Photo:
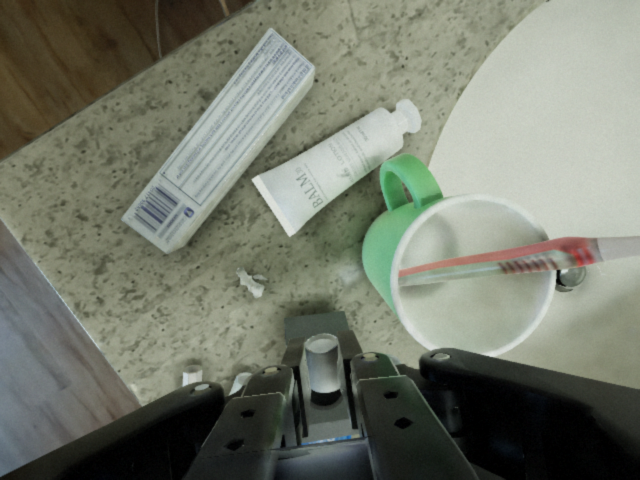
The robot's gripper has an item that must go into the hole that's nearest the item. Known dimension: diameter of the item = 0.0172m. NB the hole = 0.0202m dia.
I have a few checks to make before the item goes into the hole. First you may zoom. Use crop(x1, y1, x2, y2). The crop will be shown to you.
crop(240, 280, 440, 480)
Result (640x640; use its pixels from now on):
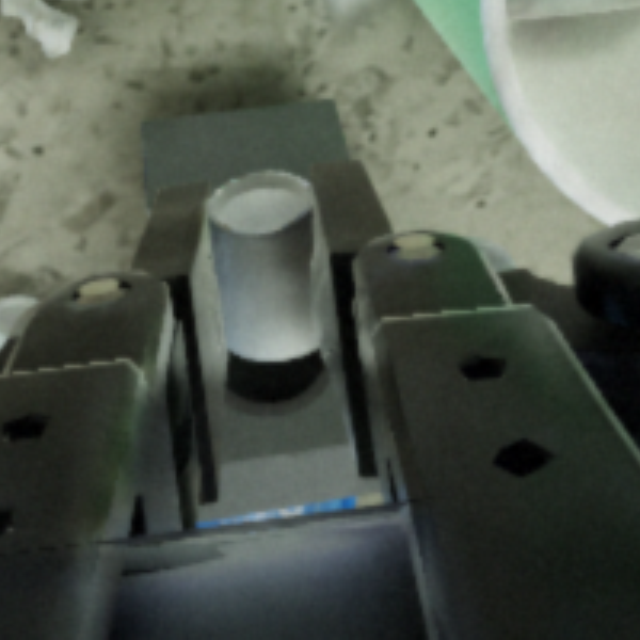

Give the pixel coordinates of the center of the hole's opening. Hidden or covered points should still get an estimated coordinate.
[267, 338]

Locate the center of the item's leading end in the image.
[279, 318]

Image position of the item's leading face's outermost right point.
[344, 311]

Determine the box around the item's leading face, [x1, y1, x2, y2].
[214, 275, 343, 365]

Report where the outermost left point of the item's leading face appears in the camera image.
[215, 324]

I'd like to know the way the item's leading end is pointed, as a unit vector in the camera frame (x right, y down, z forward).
[0.14, 0.97, 0.22]

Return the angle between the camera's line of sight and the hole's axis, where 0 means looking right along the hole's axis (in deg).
25

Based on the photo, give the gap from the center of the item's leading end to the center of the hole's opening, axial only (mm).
33

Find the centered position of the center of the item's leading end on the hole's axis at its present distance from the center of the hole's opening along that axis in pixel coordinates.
[269, 229]

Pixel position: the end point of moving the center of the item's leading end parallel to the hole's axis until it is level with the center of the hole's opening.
[275, 422]

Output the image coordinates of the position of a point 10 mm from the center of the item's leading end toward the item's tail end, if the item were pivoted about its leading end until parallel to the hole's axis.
[280, 279]

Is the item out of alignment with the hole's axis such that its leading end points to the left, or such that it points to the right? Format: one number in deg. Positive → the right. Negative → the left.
9

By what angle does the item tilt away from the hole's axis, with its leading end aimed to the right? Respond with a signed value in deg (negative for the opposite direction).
9

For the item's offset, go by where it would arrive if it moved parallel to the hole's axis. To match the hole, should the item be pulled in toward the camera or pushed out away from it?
Pushed out

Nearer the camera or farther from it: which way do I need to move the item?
Farther from it.

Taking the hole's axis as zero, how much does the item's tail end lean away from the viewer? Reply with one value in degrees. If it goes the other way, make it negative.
25

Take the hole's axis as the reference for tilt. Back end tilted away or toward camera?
away
